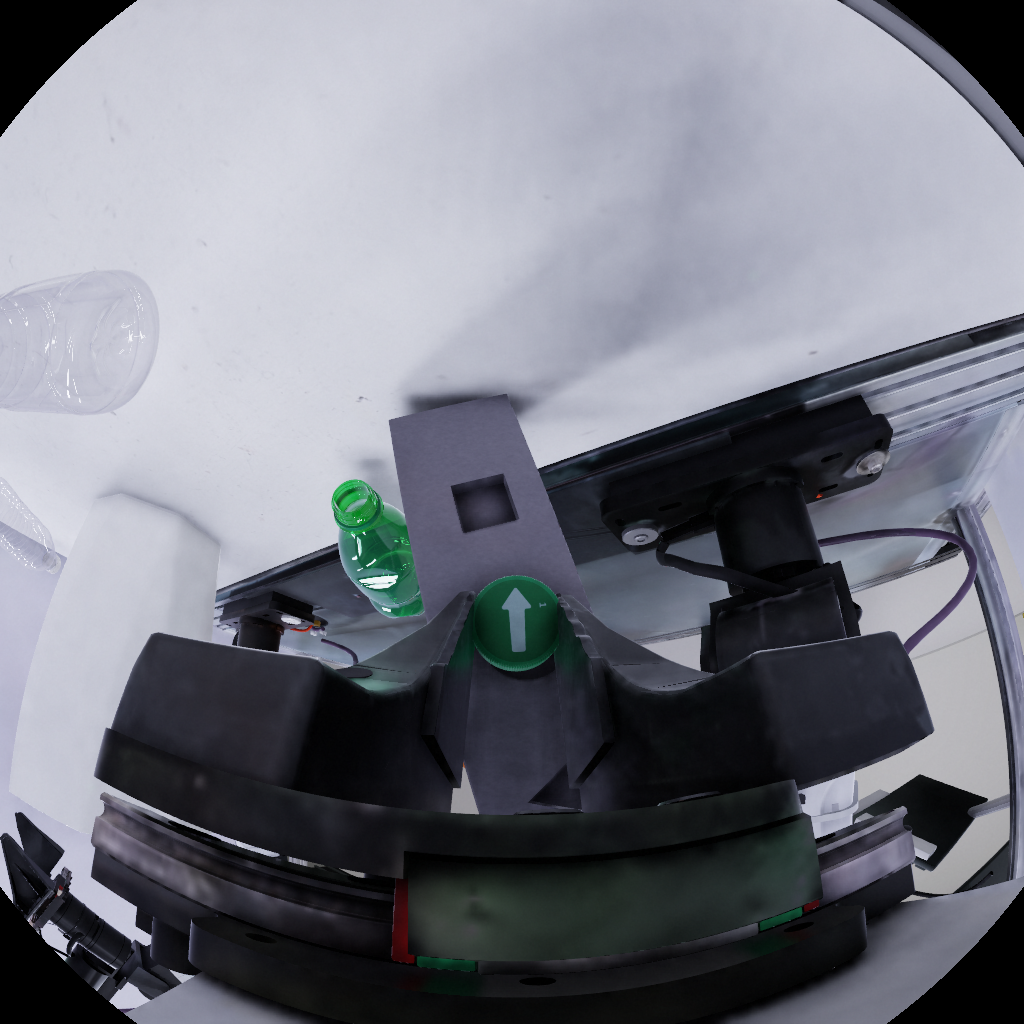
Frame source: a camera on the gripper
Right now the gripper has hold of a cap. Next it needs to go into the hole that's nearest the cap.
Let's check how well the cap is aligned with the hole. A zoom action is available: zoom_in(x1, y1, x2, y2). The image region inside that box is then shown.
zoom_in(410, 550, 590, 730)
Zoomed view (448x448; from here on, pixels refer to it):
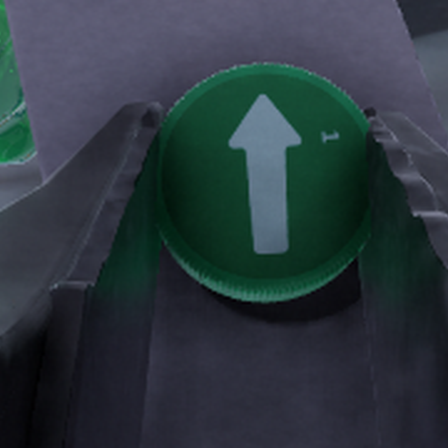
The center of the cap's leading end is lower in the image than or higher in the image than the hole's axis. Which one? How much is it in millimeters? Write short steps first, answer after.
Leading end at [263, 191], hole at [287, 211]
Gap along the axis ≈ 16.3 mm
Pushed straight in, it lands at [261, 219]
Its miss has a component of 8.1 px down in the image
Scale that way ≈ 6.52 px/mm
Offset = 8.1 / 6.52 = 1.2 mm
So: lower, 1.2 mm
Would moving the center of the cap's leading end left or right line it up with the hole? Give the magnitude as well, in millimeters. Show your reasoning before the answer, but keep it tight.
Leading end at [263, 191], hole at [287, 211]
Gap along the axis ≈ 16.3 mm
Pushed straight in, it lands at [261, 219]
Its miss has a component of 25.8 px left
Scale that way ≈ 6.79 px/mm
Offset = 25.8 / 6.79 = 3.8 mm
So: right, 3.8 mm
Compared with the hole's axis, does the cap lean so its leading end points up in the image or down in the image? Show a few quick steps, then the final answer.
Leading end at [263, 191]
10 mm back along its center line: [266, 178]
If it were straight, that would be at [265, 171]
The difference has a component of 7.4 px down in the image
At about 7.67 px/mm, that's 7.4 / 7.67 = 1.0 mm
Its tail end leans asin(1.0 / 10) = 6° that way, so its leading end points up in the image
So: up
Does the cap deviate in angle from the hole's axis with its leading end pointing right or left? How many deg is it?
0°
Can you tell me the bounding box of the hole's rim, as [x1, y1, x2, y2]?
[172, 104, 400, 323]
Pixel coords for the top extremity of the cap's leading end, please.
[263, 83]
